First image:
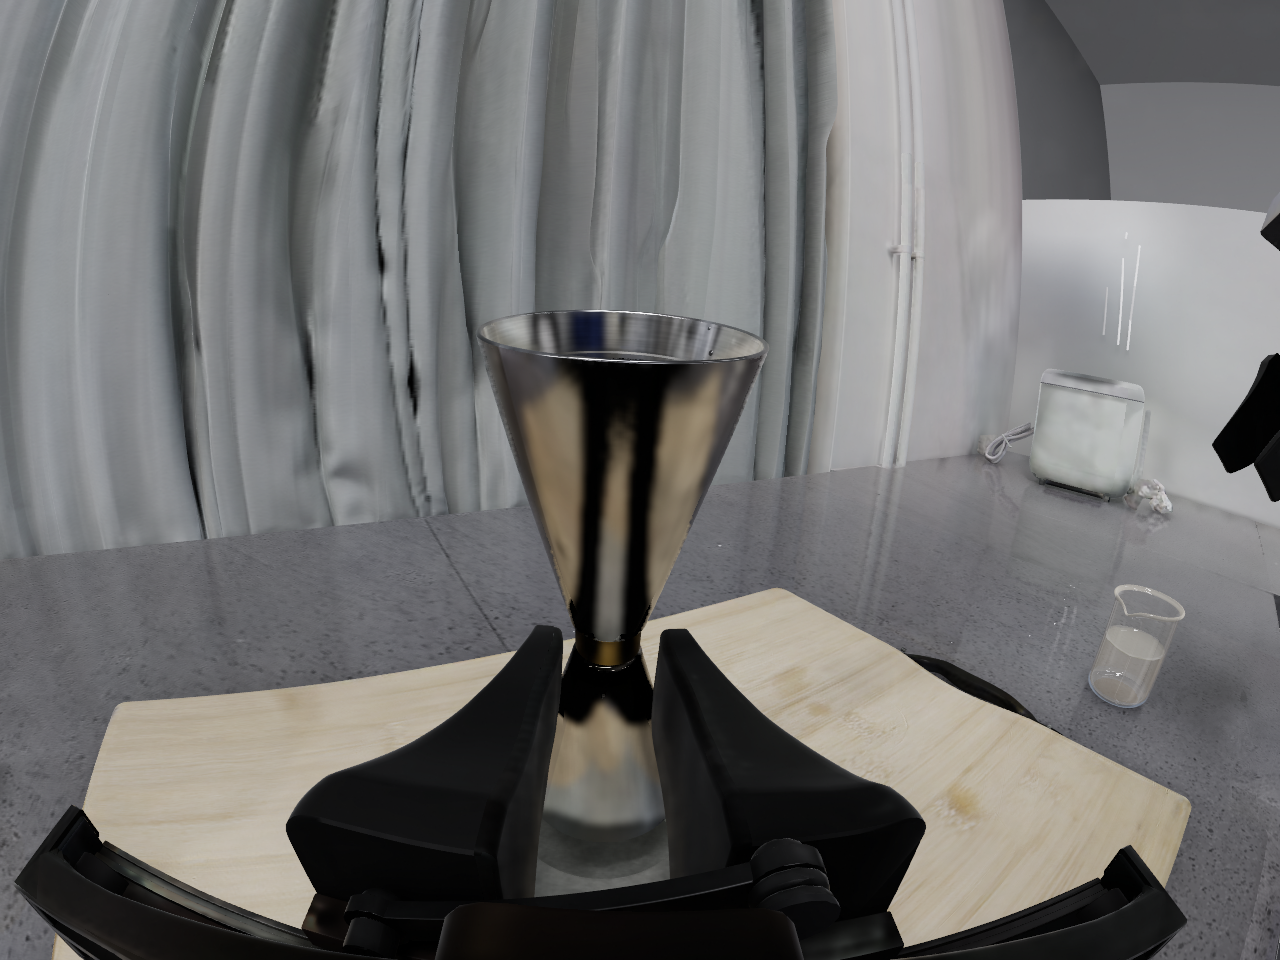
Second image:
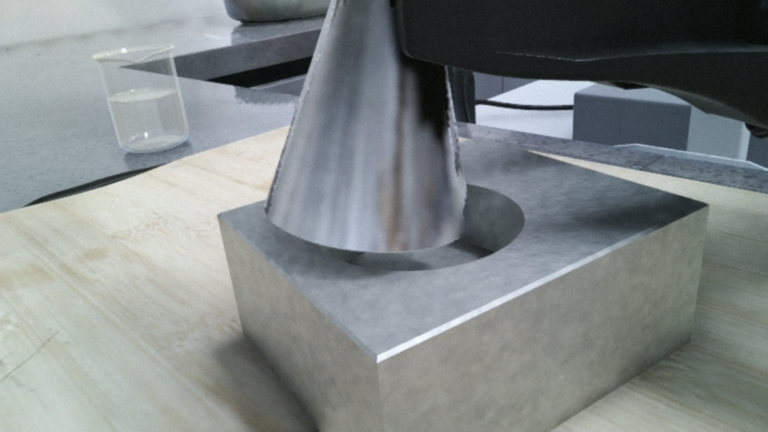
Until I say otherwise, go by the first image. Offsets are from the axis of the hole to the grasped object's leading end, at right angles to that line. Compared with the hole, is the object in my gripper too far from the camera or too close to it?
It's too far from the camera.
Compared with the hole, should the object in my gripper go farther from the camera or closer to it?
It should go closer to the camera.
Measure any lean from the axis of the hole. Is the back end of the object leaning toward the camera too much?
Yes
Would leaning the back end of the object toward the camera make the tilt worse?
Yes
